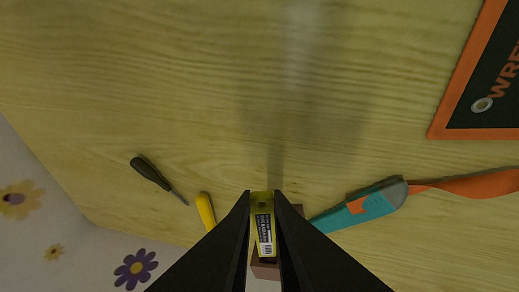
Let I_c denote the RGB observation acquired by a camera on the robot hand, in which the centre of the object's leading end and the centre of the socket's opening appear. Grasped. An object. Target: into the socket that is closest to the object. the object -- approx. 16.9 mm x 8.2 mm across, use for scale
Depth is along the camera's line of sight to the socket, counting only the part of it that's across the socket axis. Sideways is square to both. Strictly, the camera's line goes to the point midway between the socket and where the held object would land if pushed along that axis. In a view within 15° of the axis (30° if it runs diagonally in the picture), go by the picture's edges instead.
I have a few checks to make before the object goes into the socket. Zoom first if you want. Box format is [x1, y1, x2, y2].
[200, 192, 300, 292]
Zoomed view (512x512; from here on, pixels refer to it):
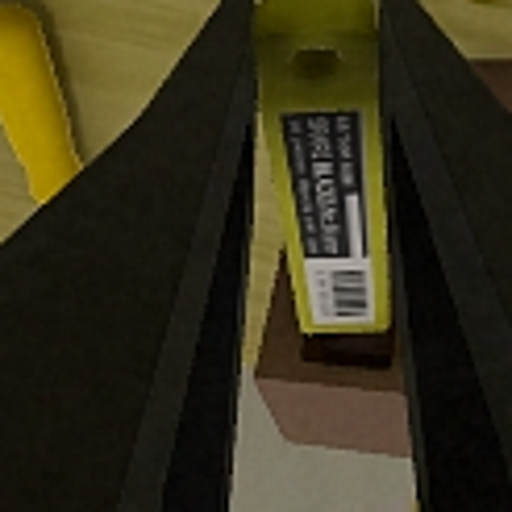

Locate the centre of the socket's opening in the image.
(348, 340)

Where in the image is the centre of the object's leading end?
(344, 310)

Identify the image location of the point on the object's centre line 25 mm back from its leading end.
(339, 261)

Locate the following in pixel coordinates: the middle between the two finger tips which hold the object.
(317, 25)

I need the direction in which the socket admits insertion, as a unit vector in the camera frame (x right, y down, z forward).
[0.24, 0.83, 0.50]

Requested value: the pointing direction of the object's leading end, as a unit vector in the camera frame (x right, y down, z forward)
[0.07, 0.74, 0.67]

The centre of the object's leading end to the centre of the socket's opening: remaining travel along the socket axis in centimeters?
0.27 cm

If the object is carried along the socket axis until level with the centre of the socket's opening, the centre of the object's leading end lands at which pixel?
(347, 318)

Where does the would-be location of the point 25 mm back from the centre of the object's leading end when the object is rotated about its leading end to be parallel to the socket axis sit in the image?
(314, 235)

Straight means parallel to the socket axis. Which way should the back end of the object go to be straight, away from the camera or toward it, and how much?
Away from the camera, 14 degrees.

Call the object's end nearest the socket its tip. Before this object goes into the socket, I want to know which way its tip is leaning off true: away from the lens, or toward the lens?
Away from the lens

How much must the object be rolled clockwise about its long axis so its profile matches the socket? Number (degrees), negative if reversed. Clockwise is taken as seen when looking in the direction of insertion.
11

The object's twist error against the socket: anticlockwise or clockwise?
The twist error is anticlockwise.

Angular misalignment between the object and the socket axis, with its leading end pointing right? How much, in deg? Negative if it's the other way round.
-5

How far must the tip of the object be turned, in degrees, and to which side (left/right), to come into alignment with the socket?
5 degrees, right

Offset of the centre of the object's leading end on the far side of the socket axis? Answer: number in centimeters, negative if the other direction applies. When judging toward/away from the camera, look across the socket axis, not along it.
0.38

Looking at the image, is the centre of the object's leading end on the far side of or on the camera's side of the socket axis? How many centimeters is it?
0.38 cm to the far side

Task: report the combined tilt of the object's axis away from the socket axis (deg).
15
